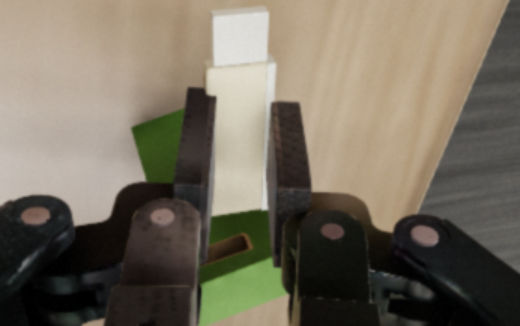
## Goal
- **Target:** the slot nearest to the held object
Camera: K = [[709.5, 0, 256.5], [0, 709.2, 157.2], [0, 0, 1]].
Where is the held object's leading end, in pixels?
(237, 208)
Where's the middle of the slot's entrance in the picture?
(218, 251)
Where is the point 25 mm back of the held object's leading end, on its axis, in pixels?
(238, 129)
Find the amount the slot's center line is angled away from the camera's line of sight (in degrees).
41°
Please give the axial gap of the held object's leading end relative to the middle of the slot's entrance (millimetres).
18 mm
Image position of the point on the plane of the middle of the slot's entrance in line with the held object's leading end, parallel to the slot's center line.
(251, 252)
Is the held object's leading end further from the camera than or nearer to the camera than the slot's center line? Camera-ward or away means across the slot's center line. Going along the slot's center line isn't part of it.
nearer
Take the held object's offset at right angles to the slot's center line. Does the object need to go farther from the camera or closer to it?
Farther from the camera, by 4 mm.
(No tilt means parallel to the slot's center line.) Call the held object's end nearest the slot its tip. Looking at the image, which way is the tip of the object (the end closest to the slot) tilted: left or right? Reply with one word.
left
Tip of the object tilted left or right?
Left
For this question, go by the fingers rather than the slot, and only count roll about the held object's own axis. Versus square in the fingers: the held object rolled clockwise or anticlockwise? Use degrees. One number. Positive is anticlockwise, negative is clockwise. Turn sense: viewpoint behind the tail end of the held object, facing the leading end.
14
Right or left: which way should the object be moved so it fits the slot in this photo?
left
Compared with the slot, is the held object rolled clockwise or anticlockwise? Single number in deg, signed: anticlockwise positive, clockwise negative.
-3
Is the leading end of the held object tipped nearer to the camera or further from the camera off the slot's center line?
nearer
